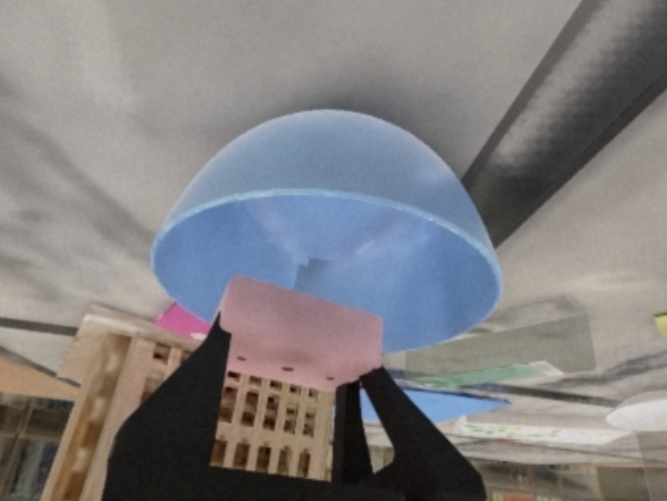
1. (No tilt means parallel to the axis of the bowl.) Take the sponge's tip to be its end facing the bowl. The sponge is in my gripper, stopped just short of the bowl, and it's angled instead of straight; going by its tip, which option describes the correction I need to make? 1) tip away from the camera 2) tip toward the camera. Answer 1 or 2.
2

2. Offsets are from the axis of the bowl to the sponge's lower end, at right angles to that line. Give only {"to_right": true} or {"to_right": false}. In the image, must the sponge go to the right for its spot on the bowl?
{"to_right": true}

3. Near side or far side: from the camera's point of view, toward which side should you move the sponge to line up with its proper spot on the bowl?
Far side
